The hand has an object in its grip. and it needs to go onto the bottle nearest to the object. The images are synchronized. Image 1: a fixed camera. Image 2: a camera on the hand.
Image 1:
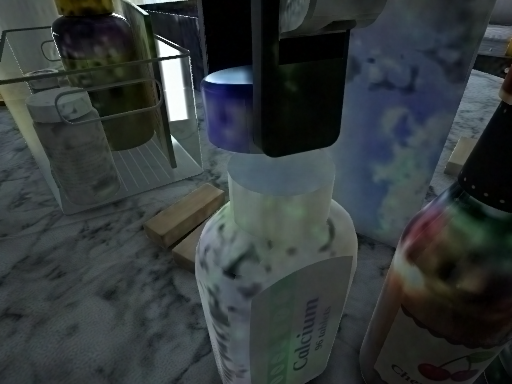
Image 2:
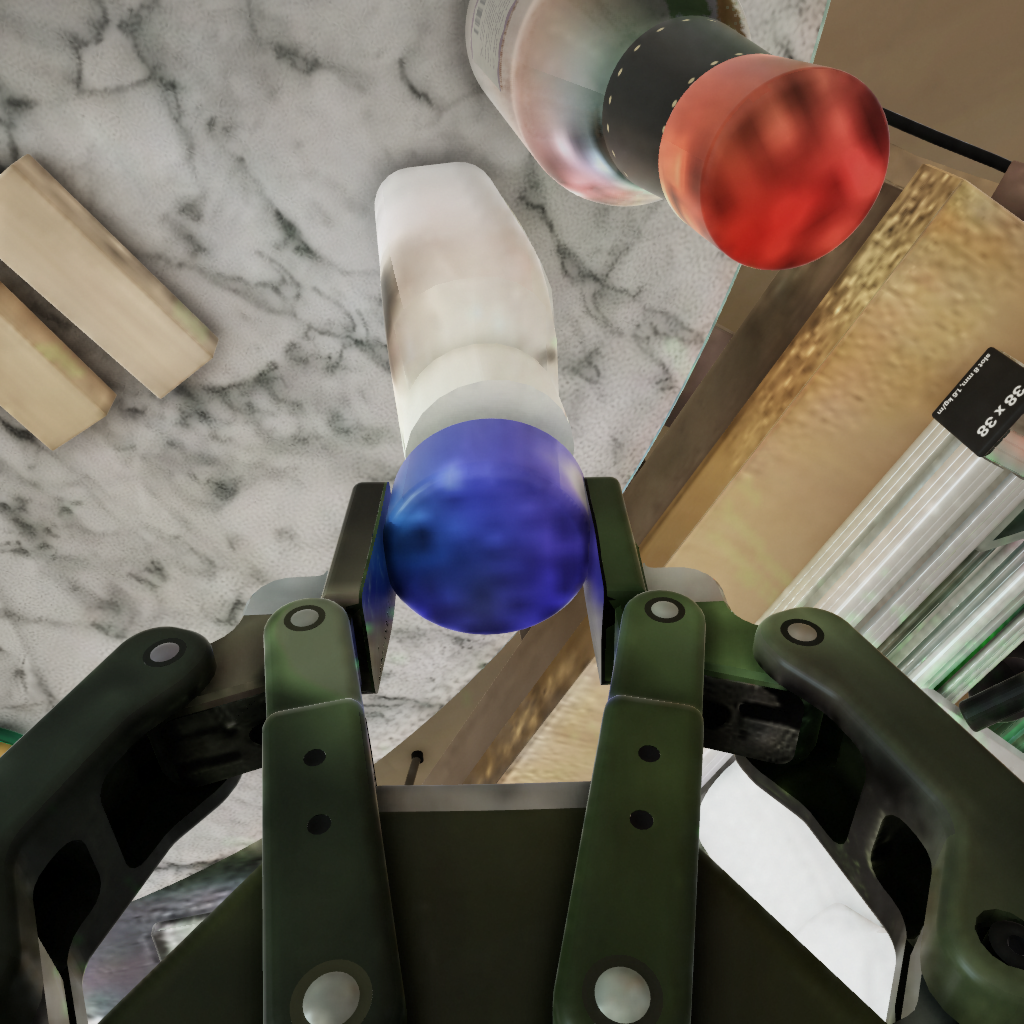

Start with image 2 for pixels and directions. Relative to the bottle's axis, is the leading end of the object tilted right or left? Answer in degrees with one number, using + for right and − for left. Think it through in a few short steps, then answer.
Leading end at (489, 505)
10 mm back along its center line: (489, 536)
If it were straight, that would be at (496, 535)
The difference has a component of 7.1 px left
At about 5.35 px/mm, that's 7.1 / 5.35 = 1.3 mm
Its rear end leans asin(1.3 / 10) = 7° that way, so its leading end points right
So: 7
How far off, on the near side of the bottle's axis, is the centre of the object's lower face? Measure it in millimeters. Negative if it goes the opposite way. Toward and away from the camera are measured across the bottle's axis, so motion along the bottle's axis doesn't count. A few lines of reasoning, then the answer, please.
Image 2: leading end at (489, 505), bottle at (489, 458)
Image 1: leading end at (271, 130), bottle at (280, 164)
Let g be the gap along the axis, d the offset away from image 2's camera, and s the offset to the right in image 2
s ≈ -2.2 mm
In image 2 it looks 8.8 mm out along the axis: 0.53 g + 0.85 d + 0.01 s = 8.8
In image 1 it looks 10.6 mm out along the axis: 0.86 g - 0.32 d - 0.41 s = 10.6
Solving: g = 12.3 mm, d = 2.7 mm
So: -2.7
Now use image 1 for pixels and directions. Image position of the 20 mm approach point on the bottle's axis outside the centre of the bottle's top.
(283, 106)
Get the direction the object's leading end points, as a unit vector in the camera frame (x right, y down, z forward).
[0.08, 0.87, 0.49]
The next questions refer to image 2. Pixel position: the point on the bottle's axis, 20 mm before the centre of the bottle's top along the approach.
(503, 514)
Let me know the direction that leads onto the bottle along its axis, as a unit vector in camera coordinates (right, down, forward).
[-0.15, -0.57, 0.81]
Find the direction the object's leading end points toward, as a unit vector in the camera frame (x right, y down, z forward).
[-0.02, -0.59, 0.81]
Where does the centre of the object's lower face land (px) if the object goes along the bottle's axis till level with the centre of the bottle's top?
(481, 472)
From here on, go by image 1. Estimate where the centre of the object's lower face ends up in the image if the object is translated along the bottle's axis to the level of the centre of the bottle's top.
(270, 163)
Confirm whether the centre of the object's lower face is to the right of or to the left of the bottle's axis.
left
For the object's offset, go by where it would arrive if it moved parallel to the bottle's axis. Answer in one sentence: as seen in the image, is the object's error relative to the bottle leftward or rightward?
Its error is leftward.
